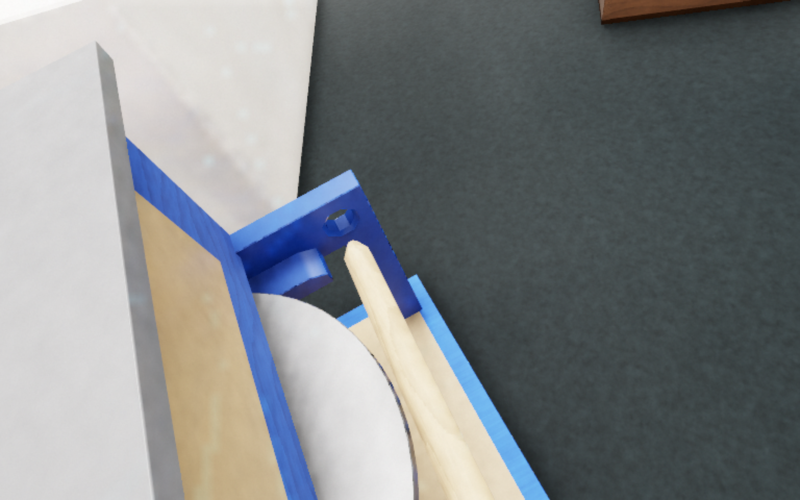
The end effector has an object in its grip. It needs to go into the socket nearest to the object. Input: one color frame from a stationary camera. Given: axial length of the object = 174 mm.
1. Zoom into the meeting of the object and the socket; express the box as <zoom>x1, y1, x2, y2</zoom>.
<zoom>320, 180, 470, 330</zoom>
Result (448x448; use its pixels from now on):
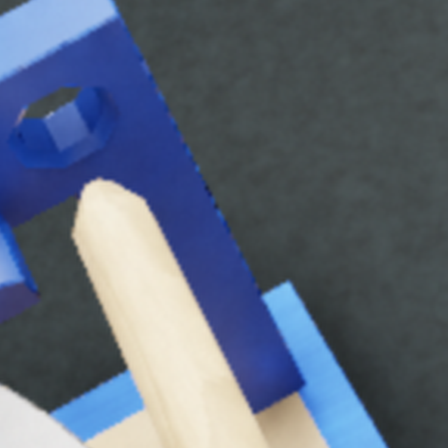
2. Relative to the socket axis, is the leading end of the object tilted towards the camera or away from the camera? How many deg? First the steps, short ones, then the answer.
Leading end at (97, 191)
30 mm back along its center line: (191, 395)
If it were straight, that would be at (217, 425)
The difference has a component of 30.9 px towards the camera
At about 4.82 px/mm, that's 30.9 / 4.82 = 6.4 mm
Its tail end leans asin(6.4 / 30) = 12° that way, so its leading end points away from the camera
Answer: away, 12°
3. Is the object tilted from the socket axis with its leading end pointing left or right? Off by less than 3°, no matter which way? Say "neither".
neither
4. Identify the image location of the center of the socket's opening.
(64, 127)
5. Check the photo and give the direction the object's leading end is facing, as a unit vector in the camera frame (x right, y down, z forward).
[-0.35, -0.61, 0.71]
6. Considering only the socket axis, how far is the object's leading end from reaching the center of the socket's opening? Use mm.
8.3 mm
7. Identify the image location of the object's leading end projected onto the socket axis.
(93, 183)
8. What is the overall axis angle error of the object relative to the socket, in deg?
12°
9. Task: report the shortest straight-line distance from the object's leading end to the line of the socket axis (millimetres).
1.7 mm
